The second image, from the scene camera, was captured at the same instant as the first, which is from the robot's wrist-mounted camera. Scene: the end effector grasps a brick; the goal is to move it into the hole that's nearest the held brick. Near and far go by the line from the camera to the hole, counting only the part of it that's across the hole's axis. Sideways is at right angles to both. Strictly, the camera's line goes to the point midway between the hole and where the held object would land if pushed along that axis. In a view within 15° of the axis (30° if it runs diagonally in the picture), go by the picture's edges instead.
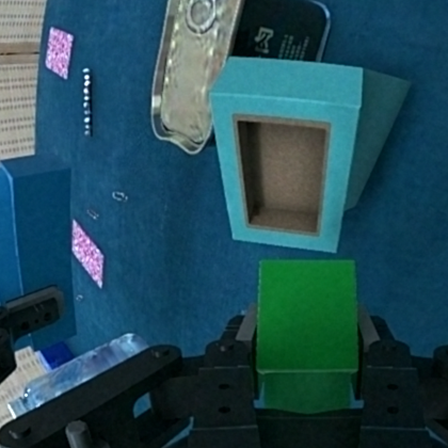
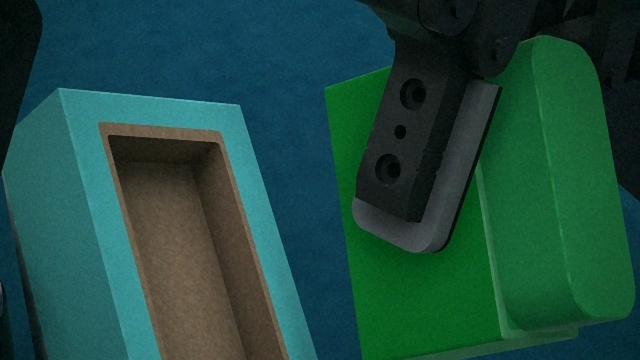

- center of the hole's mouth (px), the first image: (281, 183)
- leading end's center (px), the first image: (307, 285)
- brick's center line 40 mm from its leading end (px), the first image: (306, 388)
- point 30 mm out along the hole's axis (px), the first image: (268, 237)
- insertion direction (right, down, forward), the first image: [0.14, -0.80, 0.58]
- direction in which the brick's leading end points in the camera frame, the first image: [0.01, -0.92, 0.38]
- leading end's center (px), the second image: (384, 227)
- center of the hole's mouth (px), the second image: (199, 261)
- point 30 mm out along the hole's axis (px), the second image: (278, 206)
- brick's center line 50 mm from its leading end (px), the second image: (579, 177)
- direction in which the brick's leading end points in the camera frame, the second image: [-0.77, 0.22, 0.59]
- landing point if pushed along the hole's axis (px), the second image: (267, 303)
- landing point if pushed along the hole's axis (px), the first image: (319, 204)

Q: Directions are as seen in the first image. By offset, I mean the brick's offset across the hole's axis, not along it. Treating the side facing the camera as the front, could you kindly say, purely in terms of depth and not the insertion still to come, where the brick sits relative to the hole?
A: Behind it

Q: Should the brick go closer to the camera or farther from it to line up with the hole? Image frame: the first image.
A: Closer

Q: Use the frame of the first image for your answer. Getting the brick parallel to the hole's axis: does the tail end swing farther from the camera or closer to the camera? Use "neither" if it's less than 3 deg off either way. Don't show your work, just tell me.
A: closer

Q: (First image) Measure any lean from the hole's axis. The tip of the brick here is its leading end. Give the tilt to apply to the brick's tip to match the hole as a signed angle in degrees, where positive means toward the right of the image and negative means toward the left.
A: +9°

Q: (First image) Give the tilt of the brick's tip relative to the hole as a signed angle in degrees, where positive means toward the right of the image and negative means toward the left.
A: -9°

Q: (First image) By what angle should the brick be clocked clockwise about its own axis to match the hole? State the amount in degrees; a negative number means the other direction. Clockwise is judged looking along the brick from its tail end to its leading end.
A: +1

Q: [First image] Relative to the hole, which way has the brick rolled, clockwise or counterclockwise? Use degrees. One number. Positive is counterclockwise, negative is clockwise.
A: +1

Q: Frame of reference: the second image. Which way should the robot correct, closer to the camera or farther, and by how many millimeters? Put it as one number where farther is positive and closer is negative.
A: -11.1 mm

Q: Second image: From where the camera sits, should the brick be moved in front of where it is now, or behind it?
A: in front
